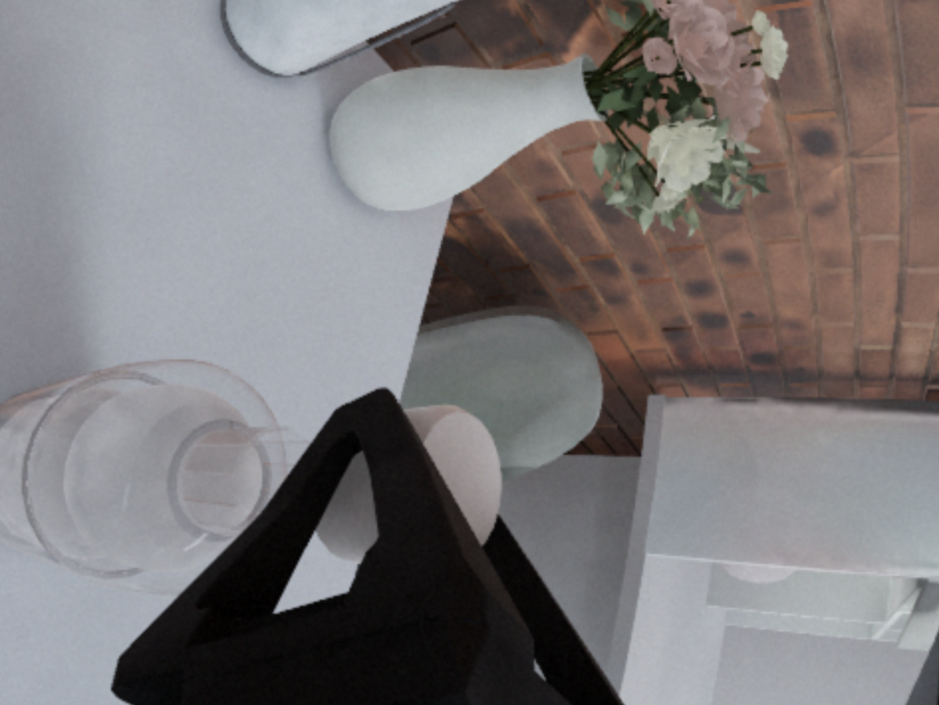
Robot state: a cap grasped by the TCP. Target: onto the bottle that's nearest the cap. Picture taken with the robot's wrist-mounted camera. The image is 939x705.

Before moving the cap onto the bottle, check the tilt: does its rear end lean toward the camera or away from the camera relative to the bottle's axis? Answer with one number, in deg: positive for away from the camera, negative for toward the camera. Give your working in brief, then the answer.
Leading end at (363, 488)
20 mm back along its center line: (428, 487)
If it were straight, that would be at (429, 493)
The difference has a component of 1.3 px toward the camera
At about 2.59 px/mm, that's 1.3 / 2.59 = 0.5 mm
Its rear end leans asin(0.5 / 20) = 1° that way, so its leading end points away from the camera
Answer: -1
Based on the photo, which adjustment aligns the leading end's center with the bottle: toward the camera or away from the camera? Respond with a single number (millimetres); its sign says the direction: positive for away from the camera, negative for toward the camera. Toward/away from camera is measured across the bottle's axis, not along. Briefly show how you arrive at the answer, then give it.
Leading end at (363, 488), bottle at (280, 484)
Gap along the axis ≈ 27.4 mm
Pushed straight on, it lands at (290, 483)
Its miss has a component of 10.2 px away from the camera
Scale that way ≈ 2.74 px/mm
Offset = 10.2 / 2.74 = 3.7 mm
Answer: -3.7
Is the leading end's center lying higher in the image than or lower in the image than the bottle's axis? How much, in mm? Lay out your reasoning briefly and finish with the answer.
Leading end at (363, 488), bottle at (280, 484)
Gap along the axis ≈ 27.4 mm
Pushed straight on, it lands at (290, 483)
Its miss has a component of 1.7 px up in the image
Scale that way ≈ 3.66 px/mm
Offset = 1.7 / 3.66 = 0.5 mm
Answer: 0.5 mm higher
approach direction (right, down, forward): [-0.78, -0.03, 0.62]
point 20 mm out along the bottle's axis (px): (332, 488)
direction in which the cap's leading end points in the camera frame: [-0.77, 0.03, 0.64]
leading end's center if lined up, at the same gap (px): (353, 490)
